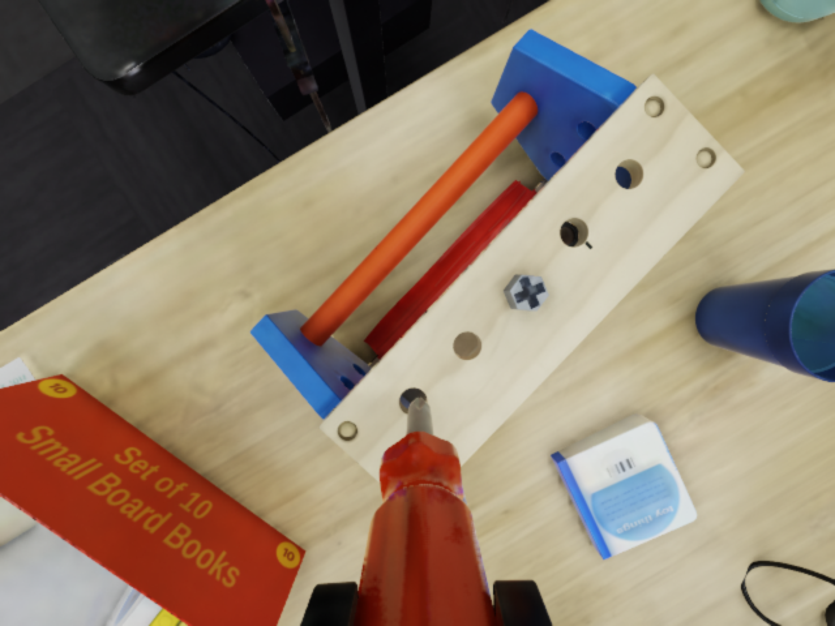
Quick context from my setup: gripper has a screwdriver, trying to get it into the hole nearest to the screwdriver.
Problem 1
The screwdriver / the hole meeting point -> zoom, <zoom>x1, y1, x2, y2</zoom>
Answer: <zoom>360, 320, 500, 460</zoom>
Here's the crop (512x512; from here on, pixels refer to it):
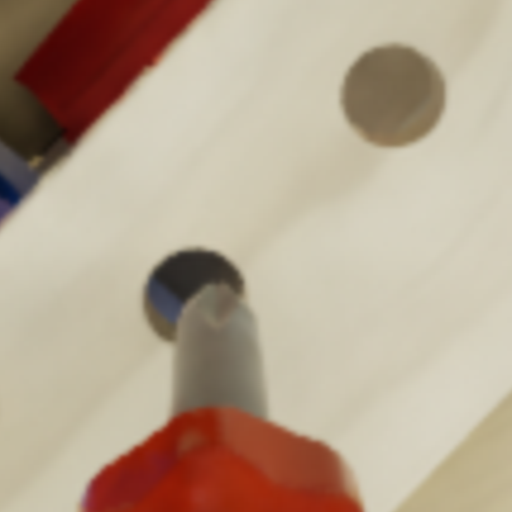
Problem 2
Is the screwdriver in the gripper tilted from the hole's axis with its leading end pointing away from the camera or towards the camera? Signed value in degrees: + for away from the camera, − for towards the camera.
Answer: -4
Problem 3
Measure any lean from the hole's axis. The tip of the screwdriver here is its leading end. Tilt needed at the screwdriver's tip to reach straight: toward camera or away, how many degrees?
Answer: Away, 4°
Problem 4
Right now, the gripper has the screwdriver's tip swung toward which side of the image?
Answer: Right
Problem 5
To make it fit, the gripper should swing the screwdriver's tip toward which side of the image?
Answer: Left
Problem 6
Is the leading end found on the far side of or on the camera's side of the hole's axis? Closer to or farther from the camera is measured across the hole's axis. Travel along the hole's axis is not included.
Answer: Camera's side
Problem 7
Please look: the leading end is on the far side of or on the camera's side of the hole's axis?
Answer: Camera's side
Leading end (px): (216, 297)
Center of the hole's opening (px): (195, 299)
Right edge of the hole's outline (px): (247, 295)
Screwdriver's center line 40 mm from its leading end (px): (221, 462)
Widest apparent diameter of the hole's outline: 104 px
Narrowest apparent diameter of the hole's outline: 100 px
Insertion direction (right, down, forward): [-0.03, -0.06, 1.00]
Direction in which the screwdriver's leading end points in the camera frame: [-0.01, -0.13, 0.99]
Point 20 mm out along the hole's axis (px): (198, 351)
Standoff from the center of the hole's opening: 17.6 mm
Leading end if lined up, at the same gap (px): (198, 344)
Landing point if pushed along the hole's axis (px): (212, 257)
